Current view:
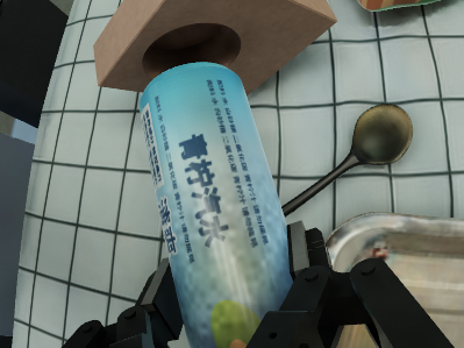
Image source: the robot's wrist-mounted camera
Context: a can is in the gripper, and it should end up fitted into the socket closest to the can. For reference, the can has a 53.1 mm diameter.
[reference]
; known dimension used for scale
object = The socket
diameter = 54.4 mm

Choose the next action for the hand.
Move the can 6.1 mm right. Then slide it straight in.

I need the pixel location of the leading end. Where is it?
[189, 88]

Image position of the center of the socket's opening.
[192, 56]

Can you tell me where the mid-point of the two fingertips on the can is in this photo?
[237, 261]

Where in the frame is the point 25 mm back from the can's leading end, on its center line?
[200, 132]

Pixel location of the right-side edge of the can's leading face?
[234, 76]

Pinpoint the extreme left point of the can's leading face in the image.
[143, 100]

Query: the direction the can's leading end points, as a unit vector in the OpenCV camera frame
[-0.23, -0.84, 0.49]

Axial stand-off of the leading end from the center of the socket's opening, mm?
18.1 mm

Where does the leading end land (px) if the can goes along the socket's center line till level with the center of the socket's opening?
[181, 59]
